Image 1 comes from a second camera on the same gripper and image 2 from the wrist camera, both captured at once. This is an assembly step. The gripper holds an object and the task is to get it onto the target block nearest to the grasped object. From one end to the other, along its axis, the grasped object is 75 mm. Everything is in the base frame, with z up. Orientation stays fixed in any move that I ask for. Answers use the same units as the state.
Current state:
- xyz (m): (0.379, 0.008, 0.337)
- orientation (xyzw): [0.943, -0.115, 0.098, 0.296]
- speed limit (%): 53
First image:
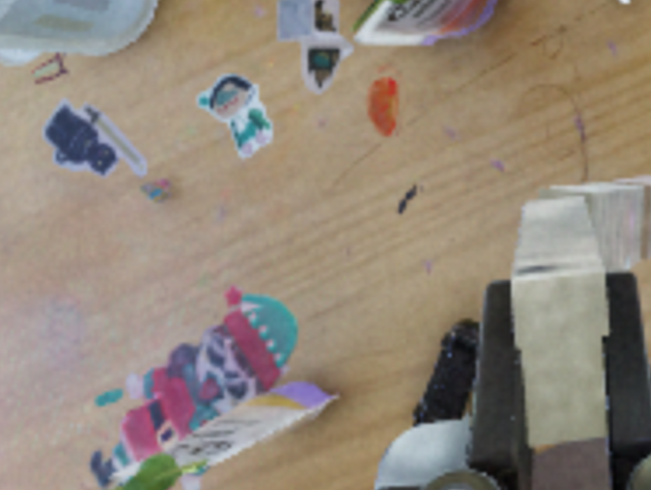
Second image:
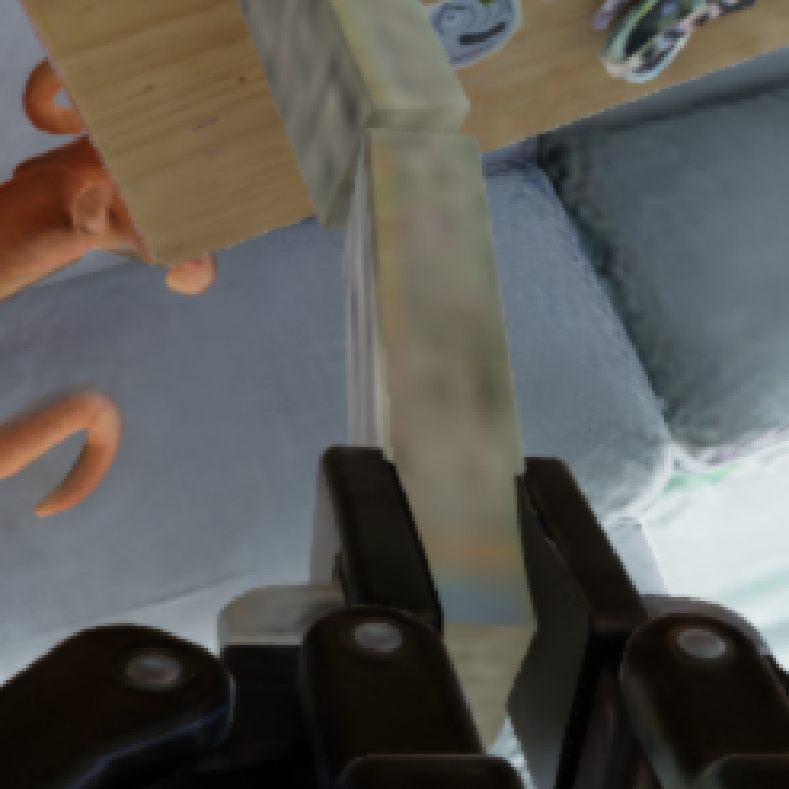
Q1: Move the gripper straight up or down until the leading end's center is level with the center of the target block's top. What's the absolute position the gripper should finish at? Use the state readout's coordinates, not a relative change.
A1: (0.379, 0.008, 0.330)
